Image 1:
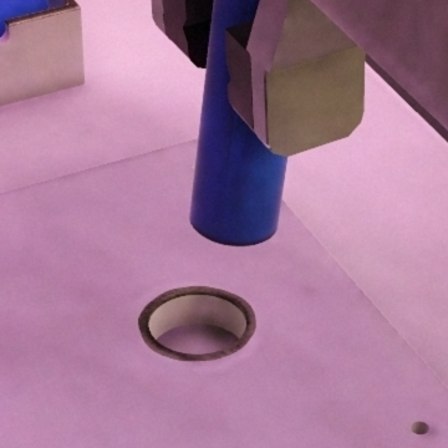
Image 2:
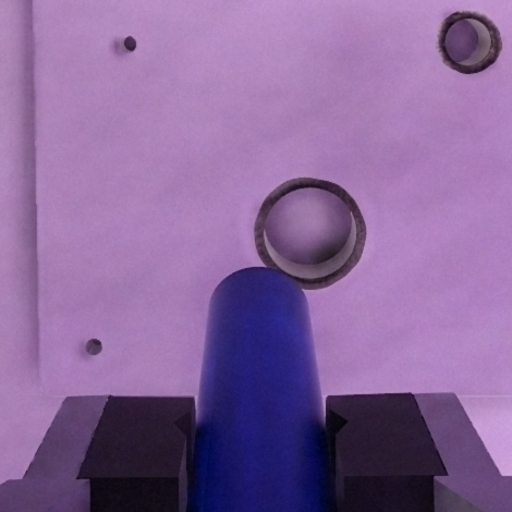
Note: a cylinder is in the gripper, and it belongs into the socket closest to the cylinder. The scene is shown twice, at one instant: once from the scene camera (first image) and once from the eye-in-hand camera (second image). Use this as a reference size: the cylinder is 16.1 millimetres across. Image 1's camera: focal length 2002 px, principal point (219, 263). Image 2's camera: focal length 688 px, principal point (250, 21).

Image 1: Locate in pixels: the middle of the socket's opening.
(197, 322)
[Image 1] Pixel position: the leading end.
(233, 223)
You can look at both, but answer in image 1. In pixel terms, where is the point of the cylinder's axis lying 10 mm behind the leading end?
(239, 175)
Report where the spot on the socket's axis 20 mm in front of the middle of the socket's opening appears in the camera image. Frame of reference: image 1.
(196, 238)
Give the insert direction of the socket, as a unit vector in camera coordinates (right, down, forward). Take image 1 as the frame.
[0.00, 0.79, 0.61]
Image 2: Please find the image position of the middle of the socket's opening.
(310, 233)
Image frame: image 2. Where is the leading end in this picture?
(258, 312)
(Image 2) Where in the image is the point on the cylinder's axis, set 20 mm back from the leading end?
(259, 400)
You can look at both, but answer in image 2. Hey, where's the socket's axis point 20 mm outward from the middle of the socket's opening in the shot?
(318, 272)
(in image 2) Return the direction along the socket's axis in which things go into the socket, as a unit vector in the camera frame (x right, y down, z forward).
[0.02, -0.02, 1.00]
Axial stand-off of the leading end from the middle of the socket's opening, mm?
29.5 mm
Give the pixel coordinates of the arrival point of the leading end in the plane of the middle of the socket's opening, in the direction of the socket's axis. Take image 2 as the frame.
(259, 246)
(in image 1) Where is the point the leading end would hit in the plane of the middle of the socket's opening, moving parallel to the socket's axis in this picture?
(233, 349)
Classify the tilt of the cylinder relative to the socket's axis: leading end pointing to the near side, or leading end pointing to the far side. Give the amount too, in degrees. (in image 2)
7.1 degrees to the near side
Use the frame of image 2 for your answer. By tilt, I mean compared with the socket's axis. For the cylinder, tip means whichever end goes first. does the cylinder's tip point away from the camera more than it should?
no
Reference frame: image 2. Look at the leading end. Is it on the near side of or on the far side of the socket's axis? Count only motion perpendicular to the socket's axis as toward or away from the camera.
Far side
